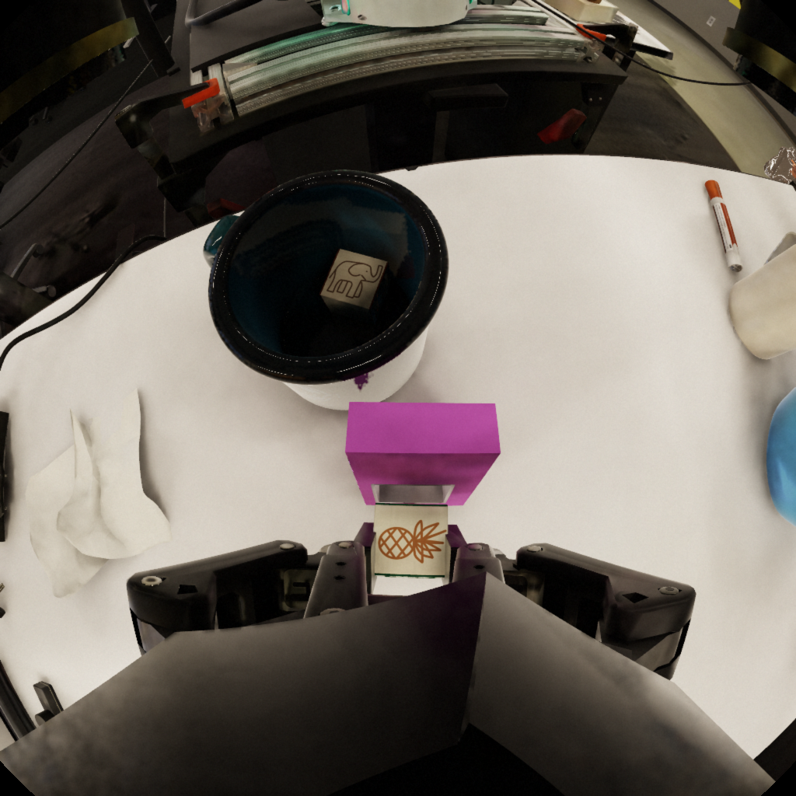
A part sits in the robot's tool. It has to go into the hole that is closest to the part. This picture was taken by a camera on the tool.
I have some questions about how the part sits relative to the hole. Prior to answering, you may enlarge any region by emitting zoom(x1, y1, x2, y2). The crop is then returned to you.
zoom(320, 420, 520, 620)
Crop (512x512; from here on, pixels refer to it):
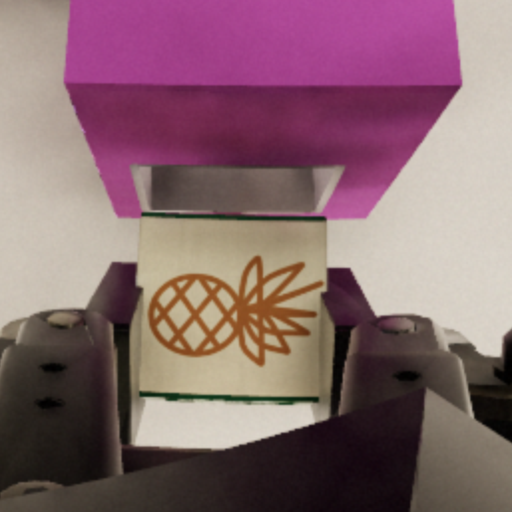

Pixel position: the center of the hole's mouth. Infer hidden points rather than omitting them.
(234, 191)

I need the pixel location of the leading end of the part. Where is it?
(234, 232)

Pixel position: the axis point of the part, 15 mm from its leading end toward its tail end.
(231, 318)

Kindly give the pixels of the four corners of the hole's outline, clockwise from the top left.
(138, 166), (336, 168), (314, 211), (149, 210)

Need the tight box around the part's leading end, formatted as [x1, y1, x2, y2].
[140, 211, 327, 249]

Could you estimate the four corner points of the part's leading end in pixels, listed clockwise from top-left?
(140, 211), (327, 215), (314, 249), (156, 245)

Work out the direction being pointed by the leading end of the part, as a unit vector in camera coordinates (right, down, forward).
[0.04, -0.88, 0.48]

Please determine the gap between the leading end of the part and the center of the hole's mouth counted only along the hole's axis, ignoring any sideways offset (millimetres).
10.4

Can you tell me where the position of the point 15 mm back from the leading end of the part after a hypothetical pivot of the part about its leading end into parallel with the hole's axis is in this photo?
(234, 318)

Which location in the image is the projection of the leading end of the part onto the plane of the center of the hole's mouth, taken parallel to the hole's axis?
(234, 174)

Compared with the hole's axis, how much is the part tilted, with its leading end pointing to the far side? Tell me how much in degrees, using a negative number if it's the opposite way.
0

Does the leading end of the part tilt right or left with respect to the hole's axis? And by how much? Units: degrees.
2 deg right

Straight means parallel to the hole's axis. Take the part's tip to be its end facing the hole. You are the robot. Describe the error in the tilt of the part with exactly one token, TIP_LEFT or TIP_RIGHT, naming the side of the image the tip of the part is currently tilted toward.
TIP_RIGHT

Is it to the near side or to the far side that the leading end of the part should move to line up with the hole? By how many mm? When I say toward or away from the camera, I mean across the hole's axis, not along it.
12.2 mm to the far side

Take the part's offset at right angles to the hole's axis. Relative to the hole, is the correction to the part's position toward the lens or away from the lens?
Away from the lens

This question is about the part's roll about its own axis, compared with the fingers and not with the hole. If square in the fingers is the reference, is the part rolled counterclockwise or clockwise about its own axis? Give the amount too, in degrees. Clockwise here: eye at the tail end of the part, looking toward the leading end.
1 deg counterclockwise

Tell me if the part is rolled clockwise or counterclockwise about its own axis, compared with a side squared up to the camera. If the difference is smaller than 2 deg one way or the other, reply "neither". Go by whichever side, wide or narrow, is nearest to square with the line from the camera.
neither

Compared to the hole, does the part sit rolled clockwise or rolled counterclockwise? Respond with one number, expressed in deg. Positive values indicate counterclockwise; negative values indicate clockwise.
2

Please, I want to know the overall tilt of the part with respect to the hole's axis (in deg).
2
